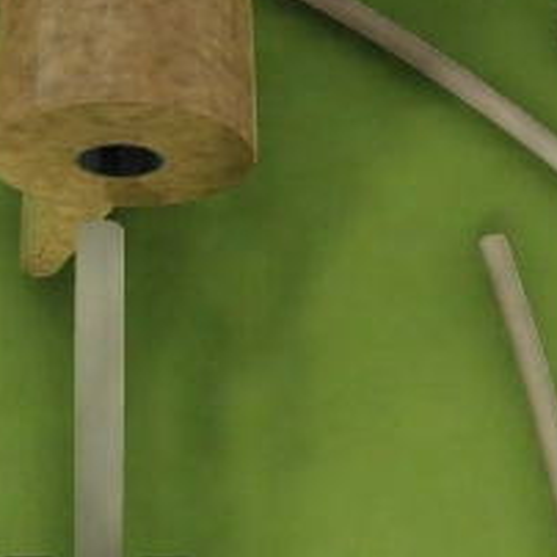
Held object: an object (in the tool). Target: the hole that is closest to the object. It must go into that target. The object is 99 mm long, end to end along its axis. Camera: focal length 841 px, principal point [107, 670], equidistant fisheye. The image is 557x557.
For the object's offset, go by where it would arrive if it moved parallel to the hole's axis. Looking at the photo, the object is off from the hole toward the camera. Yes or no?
No
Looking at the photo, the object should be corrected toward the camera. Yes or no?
Yes
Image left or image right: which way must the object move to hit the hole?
Image right
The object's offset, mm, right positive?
-1.7 mm
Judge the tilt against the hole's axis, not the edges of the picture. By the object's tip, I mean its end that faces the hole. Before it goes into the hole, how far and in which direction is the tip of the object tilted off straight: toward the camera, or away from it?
5° toward the camera
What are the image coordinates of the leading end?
[100, 224]
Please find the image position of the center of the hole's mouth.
[120, 161]
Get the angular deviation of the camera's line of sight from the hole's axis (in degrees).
66 degrees
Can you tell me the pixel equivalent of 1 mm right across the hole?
11.6
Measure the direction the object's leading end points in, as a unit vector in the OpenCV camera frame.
[0.01, -0.97, -0.26]
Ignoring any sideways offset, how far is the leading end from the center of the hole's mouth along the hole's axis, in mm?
4.9 mm
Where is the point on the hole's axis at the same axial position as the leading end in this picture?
[119, 211]
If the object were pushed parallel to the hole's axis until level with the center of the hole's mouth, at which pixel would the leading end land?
[100, 175]
